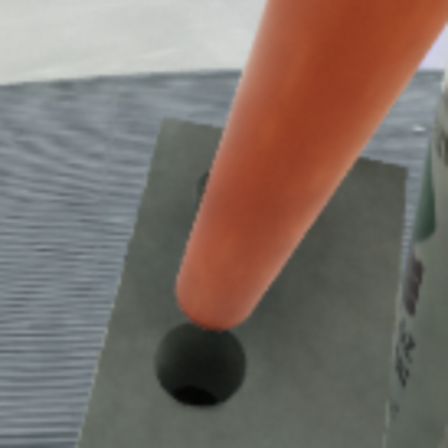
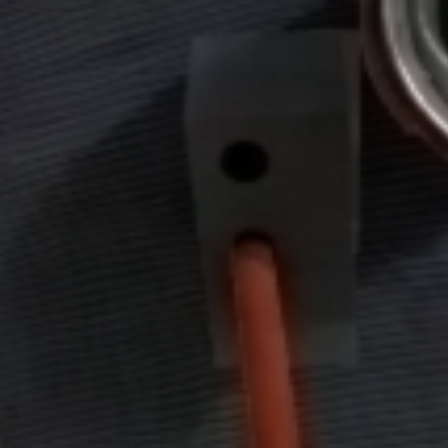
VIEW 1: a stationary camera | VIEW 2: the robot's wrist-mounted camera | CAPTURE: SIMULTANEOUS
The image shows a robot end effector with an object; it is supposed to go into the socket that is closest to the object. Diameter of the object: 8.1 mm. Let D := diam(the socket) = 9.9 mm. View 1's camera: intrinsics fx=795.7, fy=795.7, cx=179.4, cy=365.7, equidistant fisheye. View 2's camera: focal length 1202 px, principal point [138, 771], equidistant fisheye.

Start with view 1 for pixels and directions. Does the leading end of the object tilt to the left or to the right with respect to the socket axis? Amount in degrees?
left, 5°
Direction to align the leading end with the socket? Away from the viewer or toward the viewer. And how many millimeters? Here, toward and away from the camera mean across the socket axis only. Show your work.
View 1: leading end at [215, 292], socket at [200, 363]
View 2: leading end at [251, 252], socket at [252, 249]
Let g be the gap along the axis, d the offset away from view 1's camera, and s the offset to the right in view 1
s ≈ 0.1 mm
In view 1 it looks 7.2 mm out along the axis: 0.39 g + 0.92 d = 7.2
In view 2 it looks 0.7 mm out along the axis: 0.56 g - 0.82 d - 0.08 s = 0.7
Solving: g = 7.9 mm, d = 4.5 mm
=> toward, 4.5 mm
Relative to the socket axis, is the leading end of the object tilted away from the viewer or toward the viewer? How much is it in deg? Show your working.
If it were straight, the object would be seen about 28° from end-on
It's seen about 19° from end-on
Its back end leans 28 - 19 = 9° toward the viewer, so its leading end points away from the viewer
=> away, 9°
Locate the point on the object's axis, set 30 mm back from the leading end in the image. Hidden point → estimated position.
[281, 156]
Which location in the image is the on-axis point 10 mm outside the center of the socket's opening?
[208, 322]
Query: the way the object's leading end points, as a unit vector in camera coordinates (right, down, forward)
[-0.10, 0.21, 0.97]
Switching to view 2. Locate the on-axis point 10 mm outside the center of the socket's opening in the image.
[252, 276]
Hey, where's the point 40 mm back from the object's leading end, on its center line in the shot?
[270, 401]
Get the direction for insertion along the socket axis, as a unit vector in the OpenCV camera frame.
[0.08, -0.86, 0.51]
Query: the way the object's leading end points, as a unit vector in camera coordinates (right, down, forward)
[-0.03, -0.93, 0.37]
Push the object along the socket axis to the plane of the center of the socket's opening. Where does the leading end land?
[251, 231]
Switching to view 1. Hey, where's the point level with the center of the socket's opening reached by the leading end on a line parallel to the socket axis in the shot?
[208, 326]
